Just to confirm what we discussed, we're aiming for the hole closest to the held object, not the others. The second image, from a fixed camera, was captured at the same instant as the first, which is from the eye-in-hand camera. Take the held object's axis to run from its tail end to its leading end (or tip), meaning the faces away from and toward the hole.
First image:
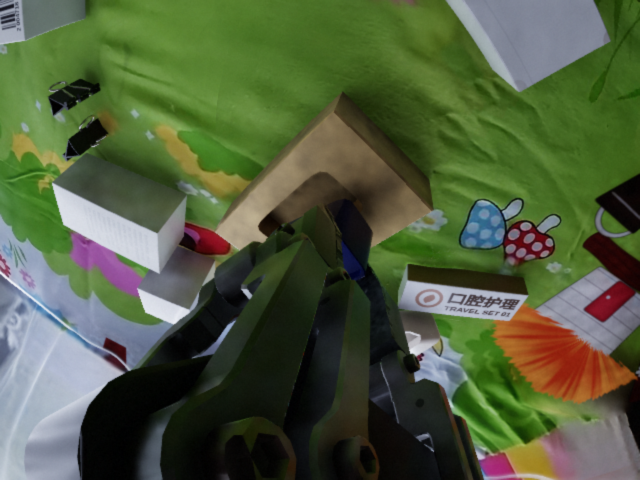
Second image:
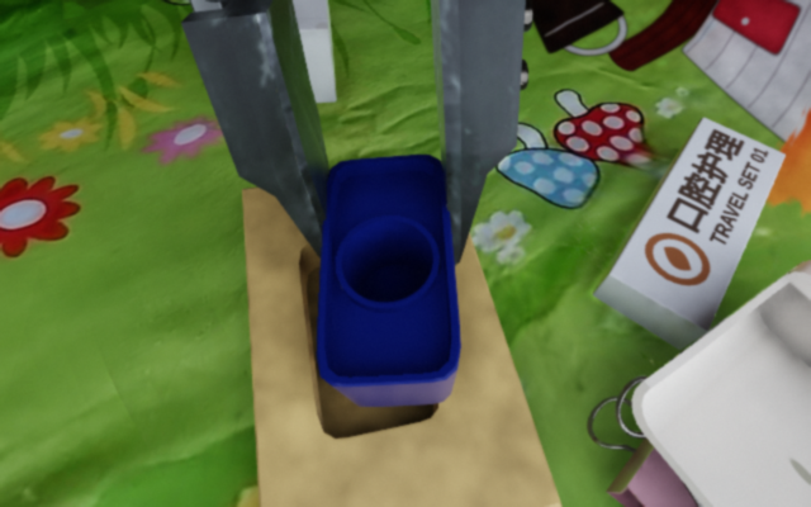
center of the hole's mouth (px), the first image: (306, 218)
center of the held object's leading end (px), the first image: (320, 232)
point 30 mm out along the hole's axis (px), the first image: (289, 267)
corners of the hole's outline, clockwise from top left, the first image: (253, 226), (321, 166), (368, 208), (295, 258)
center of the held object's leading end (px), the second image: (398, 305)
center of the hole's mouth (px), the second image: (364, 322)
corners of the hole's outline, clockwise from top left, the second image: (296, 243), (398, 227), (445, 416), (319, 443)
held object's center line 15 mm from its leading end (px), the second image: (391, 277)
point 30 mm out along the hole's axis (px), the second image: (357, 256)
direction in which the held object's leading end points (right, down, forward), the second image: [0.08, 0.47, 0.88]
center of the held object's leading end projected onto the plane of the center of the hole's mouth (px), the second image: (397, 311)
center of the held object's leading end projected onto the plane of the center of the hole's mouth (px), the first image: (321, 228)

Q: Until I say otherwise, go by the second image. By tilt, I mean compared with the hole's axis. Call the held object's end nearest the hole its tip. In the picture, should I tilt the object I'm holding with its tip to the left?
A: Yes

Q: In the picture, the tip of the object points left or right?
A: right

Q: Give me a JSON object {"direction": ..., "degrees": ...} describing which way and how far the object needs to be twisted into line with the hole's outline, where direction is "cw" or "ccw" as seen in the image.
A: {"direction": "ccw", "degrees": 10}

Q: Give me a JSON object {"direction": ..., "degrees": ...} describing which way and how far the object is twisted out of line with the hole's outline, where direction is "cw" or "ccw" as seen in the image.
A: {"direction": "cw", "degrees": 10}

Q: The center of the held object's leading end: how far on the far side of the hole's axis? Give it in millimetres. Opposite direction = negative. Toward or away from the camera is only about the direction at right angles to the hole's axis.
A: 2

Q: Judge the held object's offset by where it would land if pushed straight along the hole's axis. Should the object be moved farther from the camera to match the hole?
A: No

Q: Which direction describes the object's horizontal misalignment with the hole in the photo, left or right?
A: Right

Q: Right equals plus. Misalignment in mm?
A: 8 mm

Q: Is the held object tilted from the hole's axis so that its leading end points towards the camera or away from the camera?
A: away

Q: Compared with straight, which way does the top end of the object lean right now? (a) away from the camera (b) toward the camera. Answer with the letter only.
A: b

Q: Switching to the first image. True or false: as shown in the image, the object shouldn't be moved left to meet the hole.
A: False
